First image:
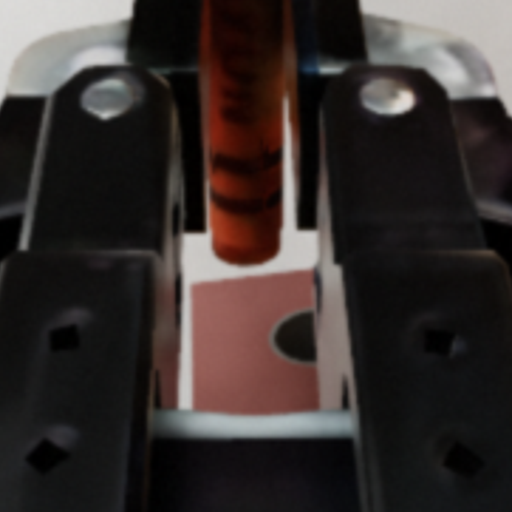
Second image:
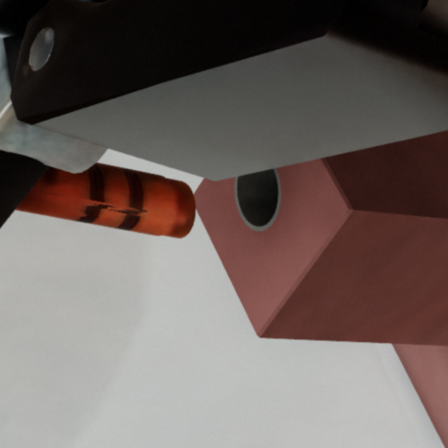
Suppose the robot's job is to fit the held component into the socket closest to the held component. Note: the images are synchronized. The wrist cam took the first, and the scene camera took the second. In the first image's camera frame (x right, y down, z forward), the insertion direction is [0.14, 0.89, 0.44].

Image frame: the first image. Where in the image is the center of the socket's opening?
(317, 335)

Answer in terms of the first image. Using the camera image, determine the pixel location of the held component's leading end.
(246, 249)

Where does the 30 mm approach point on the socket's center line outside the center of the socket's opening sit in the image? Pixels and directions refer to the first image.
(295, 167)

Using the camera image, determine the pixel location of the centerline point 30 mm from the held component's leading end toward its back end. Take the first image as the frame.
(245, 63)

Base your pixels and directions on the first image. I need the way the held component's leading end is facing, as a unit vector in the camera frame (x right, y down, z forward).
[0.02, 0.89, 0.45]

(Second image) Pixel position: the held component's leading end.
(183, 210)

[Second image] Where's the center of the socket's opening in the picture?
(257, 190)

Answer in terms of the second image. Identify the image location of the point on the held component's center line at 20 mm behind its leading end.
(65, 187)

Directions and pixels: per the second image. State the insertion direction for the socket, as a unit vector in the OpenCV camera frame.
[0.83, 0.06, 0.55]

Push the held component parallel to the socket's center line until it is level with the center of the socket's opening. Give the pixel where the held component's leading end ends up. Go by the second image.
(282, 219)

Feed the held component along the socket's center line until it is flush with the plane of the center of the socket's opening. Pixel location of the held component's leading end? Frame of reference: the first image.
(262, 351)

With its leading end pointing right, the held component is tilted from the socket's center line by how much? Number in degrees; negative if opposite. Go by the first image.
-7

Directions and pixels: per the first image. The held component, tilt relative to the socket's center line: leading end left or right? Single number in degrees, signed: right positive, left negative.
-7

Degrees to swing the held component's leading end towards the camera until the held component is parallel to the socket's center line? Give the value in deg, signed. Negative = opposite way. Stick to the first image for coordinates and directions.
1

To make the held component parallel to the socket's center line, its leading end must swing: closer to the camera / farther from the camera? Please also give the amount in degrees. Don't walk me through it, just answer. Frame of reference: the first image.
Closer, 1 degree

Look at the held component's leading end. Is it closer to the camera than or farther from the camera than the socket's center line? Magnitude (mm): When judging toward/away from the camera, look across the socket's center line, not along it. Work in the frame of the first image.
Closer, 1.7 mm

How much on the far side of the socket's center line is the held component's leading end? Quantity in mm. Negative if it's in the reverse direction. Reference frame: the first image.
-1.7
